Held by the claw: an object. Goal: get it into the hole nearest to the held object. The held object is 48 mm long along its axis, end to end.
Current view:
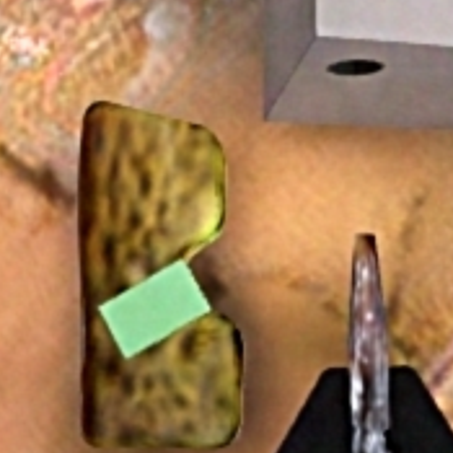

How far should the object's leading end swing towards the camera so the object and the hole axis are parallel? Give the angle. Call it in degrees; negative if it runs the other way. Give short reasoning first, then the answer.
If it were straight, the object would be seen about 82° from end-on
It's seen about 96° from end-on
Its rear end leans 96 - 82 = 14° further from the camera, so its leading end points nearer to the camera
=> -14

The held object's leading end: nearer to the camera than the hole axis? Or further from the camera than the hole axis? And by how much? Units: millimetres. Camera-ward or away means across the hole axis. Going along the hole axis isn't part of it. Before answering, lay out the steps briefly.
Leading end at (364, 233), hole at (355, 67)
Gap along the axis ≈ 23.3 mm
Pushed straight in, it lands at (359, 60)
Its miss has a component of 6.9 px nearer to the camera
Scale that way ≈ 2.42 px/mm
Offset = 6.9 / 2.42 = 2.9 mm
=> 2.9 mm nearer

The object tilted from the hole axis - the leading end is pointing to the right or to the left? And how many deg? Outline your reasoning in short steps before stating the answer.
Leading end at (364, 233)
20 mm back along its center line: (369, 383)
If it were straight, that would be at (370, 390)
The difference has a component of 0.7 px to the left
At about 7.77 px/mm, that's 0.7 / 7.77 = 0.1 mm
Its rear end leans asin(0.1 / 20) = 0° that way
=> 0°
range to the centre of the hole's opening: 11.5 cm
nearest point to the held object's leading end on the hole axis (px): (360, 236)
